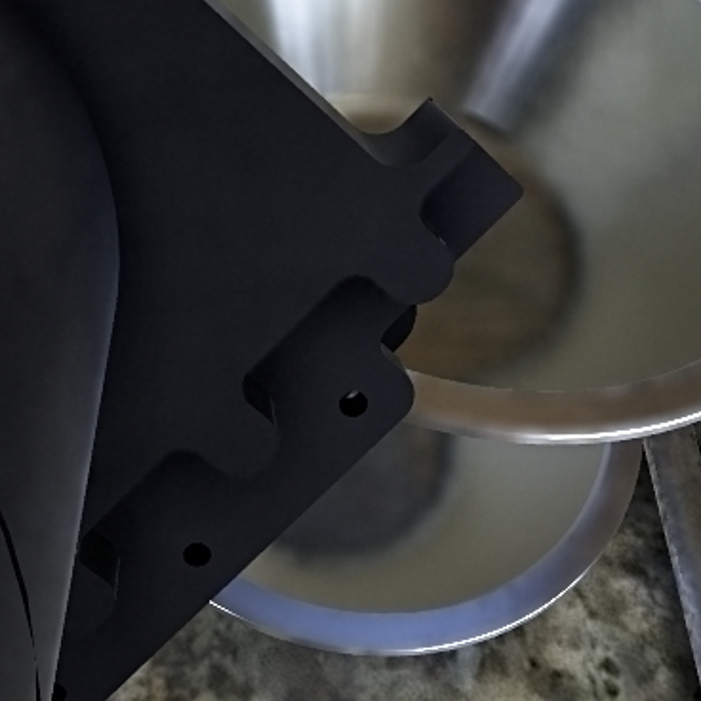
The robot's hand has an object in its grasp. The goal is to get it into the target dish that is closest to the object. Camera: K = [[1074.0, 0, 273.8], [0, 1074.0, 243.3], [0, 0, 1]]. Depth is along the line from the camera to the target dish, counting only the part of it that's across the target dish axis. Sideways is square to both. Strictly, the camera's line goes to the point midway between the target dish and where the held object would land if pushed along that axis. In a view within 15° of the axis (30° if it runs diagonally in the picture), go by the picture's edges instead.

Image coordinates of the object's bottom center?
(403,242)

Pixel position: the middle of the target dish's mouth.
(356,341)

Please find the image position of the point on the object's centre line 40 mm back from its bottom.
(456,111)

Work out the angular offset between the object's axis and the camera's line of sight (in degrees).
40°

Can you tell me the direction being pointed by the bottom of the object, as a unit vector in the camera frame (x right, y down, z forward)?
[-0.15, 0.60, 0.79]

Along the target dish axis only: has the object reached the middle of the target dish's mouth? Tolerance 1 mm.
no

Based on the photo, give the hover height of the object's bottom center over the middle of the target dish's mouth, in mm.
32.2 mm

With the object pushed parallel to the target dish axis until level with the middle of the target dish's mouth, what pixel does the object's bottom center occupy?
(367,322)

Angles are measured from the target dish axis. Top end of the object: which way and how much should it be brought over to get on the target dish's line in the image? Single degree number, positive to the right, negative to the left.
2°

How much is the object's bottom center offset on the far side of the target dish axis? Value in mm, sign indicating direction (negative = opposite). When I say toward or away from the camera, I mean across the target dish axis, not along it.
6.5

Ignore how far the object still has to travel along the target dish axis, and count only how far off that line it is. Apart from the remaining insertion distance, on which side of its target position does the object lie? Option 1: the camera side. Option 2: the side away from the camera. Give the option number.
2

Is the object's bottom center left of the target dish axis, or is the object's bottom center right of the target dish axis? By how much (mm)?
right, 0.5 mm
